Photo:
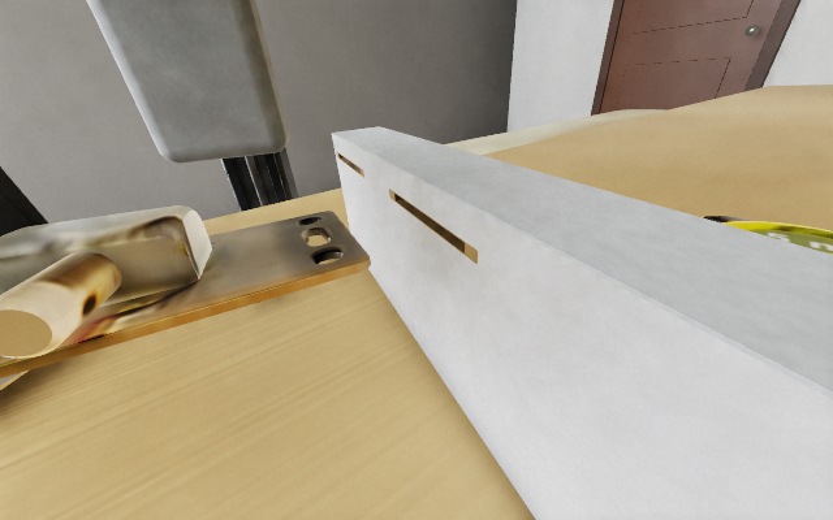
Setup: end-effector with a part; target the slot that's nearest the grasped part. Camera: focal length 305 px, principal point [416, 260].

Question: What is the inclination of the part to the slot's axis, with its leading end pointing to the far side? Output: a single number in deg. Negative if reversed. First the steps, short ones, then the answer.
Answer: If it were straight, the part would be seen about 80° from end-on
It's seen about 80° from end-on
Its back end leans 80 - 80 = 0°
Answer: 0
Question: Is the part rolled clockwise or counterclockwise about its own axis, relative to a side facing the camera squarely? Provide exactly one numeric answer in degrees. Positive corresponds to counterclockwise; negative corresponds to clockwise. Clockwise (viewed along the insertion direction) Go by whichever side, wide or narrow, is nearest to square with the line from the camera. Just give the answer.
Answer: -18
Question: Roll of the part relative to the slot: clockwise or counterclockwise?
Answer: counterclockwise
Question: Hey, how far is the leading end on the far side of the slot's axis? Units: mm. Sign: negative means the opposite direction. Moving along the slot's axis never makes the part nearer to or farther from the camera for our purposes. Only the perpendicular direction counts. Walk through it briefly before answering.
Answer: Leading end at [349, 231], slot at [423, 217]
Gap along the axis ≈ 20.9 mm
Pushed straight in, it lands at [433, 210]
Its miss has a component of 11.7 px to the near side
Scale that way ≈ 1.62 px/mm
Offset = 11.7 / 1.62 = 7.2 mm
Answer: -7.2
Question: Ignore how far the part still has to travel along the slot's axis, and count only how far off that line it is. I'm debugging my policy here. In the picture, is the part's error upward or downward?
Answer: Upward
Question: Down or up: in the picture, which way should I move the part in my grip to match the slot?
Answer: down
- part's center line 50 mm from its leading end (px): [50, 303]
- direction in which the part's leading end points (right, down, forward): [0.90, -0.27, 0.35]
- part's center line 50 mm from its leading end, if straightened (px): [52, 303]
